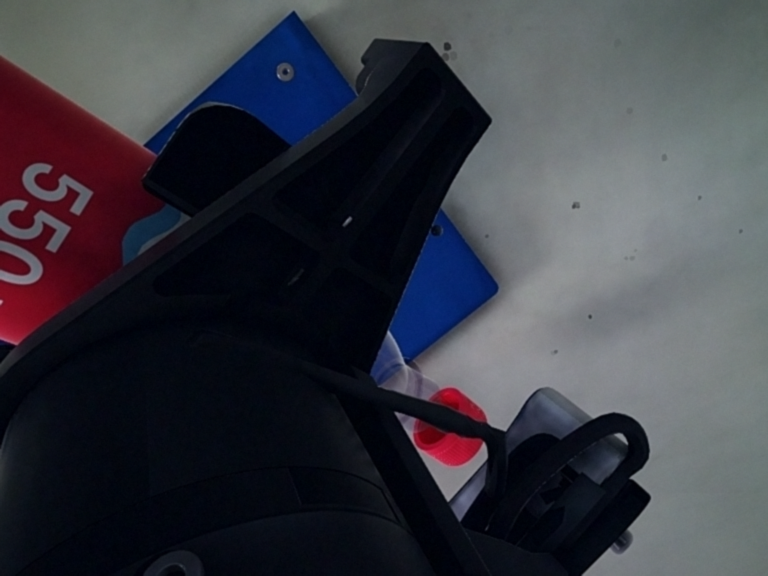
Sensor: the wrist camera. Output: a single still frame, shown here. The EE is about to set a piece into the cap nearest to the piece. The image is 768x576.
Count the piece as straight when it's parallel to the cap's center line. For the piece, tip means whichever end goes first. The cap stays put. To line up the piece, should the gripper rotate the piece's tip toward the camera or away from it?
Rotate the tip 14° toward the camera.

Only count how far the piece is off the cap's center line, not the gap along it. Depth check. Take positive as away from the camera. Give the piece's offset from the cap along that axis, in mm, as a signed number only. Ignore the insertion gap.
+1.7

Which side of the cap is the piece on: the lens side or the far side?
the far side

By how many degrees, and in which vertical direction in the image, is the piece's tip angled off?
7° up
